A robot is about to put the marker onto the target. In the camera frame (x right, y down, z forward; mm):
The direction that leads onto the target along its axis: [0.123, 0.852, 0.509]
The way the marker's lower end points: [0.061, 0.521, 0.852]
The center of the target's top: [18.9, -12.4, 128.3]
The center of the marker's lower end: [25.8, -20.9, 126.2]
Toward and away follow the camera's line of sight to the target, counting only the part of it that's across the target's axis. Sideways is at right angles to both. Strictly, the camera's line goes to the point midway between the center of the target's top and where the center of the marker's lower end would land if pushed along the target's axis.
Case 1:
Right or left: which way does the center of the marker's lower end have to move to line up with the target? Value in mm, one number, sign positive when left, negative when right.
7

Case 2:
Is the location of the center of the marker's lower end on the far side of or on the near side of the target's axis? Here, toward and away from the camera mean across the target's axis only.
far side

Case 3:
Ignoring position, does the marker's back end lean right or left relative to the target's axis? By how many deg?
6.3° right

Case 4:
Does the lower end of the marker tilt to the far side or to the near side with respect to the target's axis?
far side
